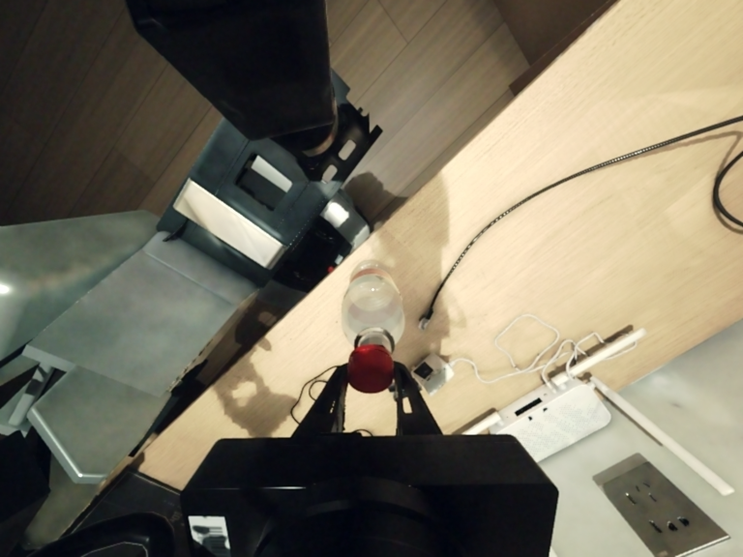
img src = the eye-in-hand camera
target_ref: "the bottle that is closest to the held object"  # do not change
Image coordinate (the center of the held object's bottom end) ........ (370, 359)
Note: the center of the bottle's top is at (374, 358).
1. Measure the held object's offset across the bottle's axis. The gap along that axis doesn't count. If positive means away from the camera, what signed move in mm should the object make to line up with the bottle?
+5 mm
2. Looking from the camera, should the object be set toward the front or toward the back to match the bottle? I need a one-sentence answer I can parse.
It should be set toward the back.
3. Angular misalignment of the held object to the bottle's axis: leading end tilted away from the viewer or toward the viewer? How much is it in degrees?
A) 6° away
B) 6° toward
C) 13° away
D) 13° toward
D
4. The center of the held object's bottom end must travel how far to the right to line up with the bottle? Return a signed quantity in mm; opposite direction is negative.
3
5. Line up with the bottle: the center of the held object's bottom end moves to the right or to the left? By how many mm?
right, 3 mm
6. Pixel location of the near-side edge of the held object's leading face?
(369, 344)
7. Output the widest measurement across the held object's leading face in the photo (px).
44 px
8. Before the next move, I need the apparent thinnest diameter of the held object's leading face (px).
29 px
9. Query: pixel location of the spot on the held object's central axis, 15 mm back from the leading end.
(370, 379)
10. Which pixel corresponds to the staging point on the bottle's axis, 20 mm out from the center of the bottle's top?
(376, 378)
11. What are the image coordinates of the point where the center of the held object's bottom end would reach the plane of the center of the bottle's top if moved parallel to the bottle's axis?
(370, 353)
